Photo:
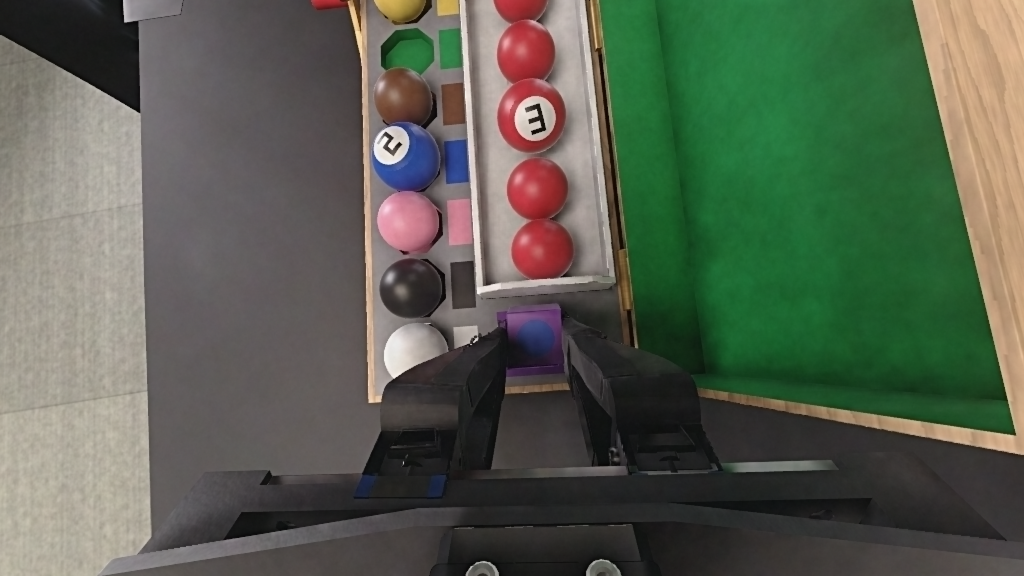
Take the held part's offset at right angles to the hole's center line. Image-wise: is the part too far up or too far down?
Too far up
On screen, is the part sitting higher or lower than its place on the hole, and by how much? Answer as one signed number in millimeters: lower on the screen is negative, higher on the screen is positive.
+6 mm
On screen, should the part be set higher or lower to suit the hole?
lower
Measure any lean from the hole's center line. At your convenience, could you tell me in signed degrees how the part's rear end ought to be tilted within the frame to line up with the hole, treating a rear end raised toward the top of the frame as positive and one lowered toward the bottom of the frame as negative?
+11.6°
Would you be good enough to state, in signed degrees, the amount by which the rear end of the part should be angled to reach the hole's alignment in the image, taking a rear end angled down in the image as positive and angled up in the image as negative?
-11.6°
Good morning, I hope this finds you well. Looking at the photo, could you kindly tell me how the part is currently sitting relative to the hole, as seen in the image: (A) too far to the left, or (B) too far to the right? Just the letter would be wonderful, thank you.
B
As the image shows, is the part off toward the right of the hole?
Yes
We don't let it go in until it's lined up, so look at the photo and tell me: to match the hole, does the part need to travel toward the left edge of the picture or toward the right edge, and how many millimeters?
Toward the left edge, 2 mm
